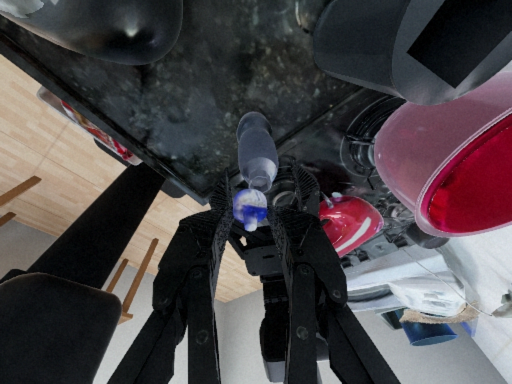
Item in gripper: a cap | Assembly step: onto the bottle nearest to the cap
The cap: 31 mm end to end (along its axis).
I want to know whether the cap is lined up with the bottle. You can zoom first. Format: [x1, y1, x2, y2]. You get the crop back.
[210, 140, 320, 250]
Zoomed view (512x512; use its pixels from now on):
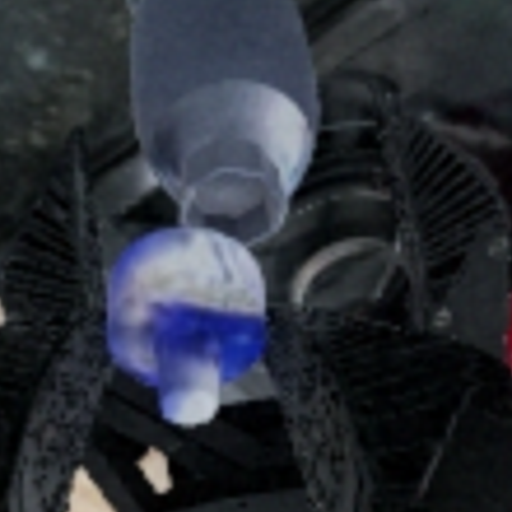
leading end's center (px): (186, 285)
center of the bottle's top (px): (232, 210)
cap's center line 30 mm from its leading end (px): (188, 402)
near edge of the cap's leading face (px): (179, 225)
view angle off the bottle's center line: 37 deg
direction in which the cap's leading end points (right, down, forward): [-0.04, -0.61, 0.79]
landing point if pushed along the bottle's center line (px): (182, 196)
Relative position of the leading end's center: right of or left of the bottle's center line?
left
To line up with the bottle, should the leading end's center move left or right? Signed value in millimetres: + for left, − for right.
-11.0
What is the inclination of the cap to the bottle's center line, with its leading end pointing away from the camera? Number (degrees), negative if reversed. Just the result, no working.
+1
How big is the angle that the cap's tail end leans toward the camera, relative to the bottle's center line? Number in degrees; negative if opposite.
+1
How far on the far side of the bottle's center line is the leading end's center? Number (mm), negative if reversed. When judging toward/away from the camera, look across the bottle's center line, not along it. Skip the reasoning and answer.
-5.1
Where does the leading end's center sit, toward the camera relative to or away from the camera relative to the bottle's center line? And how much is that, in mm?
toward, 5.1 mm
